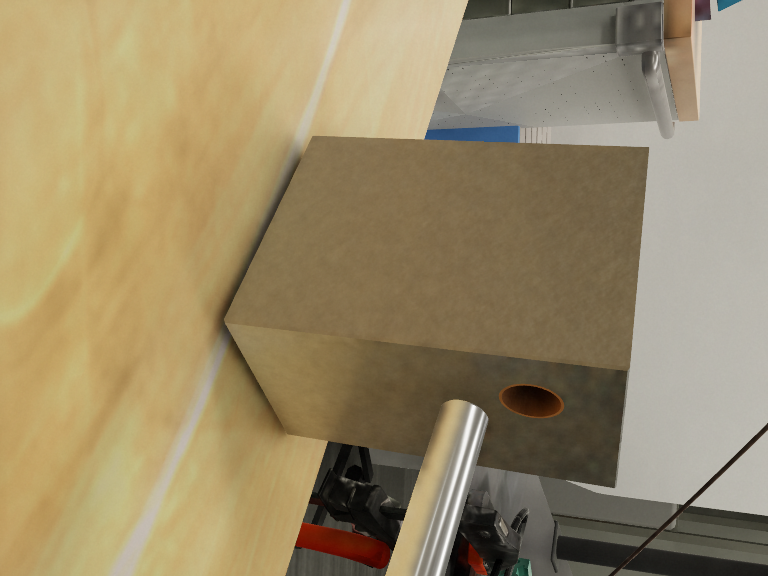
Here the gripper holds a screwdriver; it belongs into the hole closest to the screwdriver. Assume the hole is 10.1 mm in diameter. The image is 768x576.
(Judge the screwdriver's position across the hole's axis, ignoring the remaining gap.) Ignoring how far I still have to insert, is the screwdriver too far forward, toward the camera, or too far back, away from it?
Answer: It's too far forward.
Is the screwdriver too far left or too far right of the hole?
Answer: left
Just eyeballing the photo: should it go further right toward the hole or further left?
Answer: It should go further right.
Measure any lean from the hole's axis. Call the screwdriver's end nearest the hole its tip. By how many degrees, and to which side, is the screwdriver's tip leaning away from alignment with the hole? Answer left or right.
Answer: 3.5 degrees, right
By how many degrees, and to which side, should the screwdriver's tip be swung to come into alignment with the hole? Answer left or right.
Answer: 3.5 degrees, left
